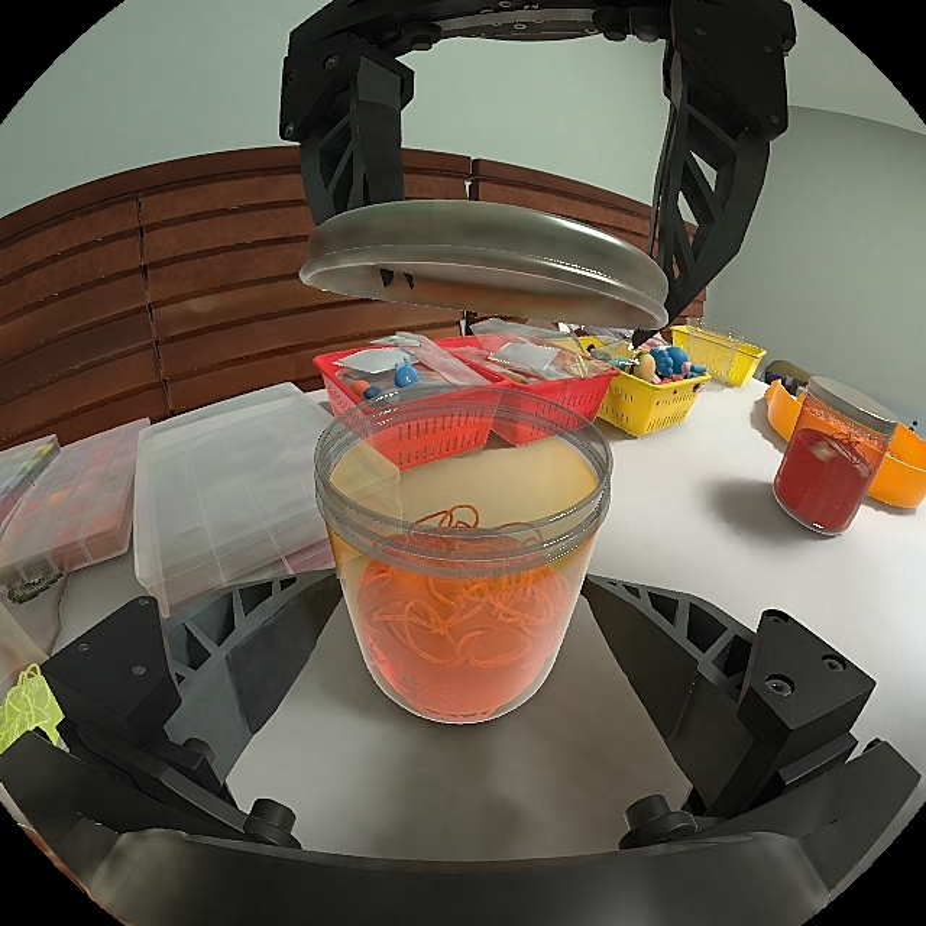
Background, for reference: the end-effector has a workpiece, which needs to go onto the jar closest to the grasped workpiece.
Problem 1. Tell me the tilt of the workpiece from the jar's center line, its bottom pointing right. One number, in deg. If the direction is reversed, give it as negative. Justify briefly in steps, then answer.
Bottom at [483, 299]
10 mm back along its center line: [488, 259]
If it were straight, that would be at [484, 257]
The difference has a component of 4.0 px right
At about 4.36 px/mm, that's 4.0 / 4.36 = 0.9 mm
Its upper end leans asin(0.9 / 10) = 5° that way, so its bottom points left
Final answer: -5
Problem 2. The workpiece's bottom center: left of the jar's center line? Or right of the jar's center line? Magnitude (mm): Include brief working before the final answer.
Bottom at [483, 299], jar at [464, 433]
Gap along the axis ≈ 36.4 mm
Pushed straight on, it lands at [477, 437]
Its miss has a component of 13.6 px right
Scale that way ≈ 3.71 px/mm
Offset = 13.6 / 3.71 = 3.7 mm
Final answer: right, 3.7 mm
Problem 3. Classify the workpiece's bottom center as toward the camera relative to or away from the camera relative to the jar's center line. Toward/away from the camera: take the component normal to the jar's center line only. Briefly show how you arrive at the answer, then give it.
Bottom at [483, 299], jar at [464, 433]
Gap along the axis ≈ 36.4 mm
Pushed straight on, it lands at [477, 437]
Its miss has a component of 3.7 px toward the camera
Scale that way ≈ 1.7 px/mm
Offset = 3.7 / 1.7 = 2.2 mm
Final answer: toward
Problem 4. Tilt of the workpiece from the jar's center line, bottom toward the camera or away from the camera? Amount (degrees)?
toward, 14 deg
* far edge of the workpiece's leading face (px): [477, 312]
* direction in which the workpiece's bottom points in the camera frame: [-0.12, 0.95, 0.30]
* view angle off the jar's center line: 63 deg
